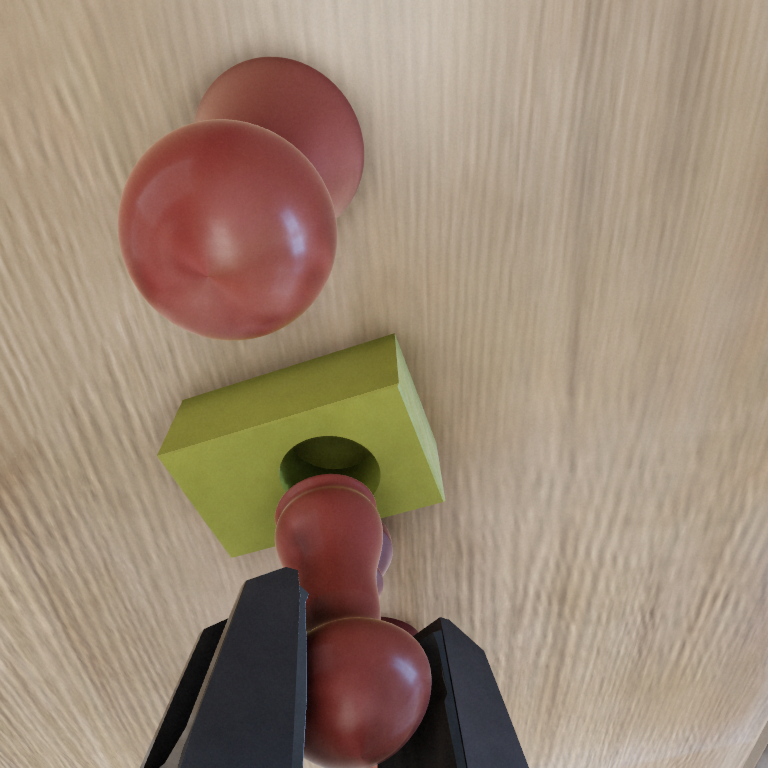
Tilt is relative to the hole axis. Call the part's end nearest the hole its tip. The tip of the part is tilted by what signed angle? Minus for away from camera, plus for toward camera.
-5°
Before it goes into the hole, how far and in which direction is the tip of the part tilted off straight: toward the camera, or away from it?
5° away from the camera
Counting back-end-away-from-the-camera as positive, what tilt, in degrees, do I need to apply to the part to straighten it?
5 degrees
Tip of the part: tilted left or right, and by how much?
Left by 8°
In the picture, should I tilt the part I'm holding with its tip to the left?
No
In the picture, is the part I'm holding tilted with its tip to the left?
Yes
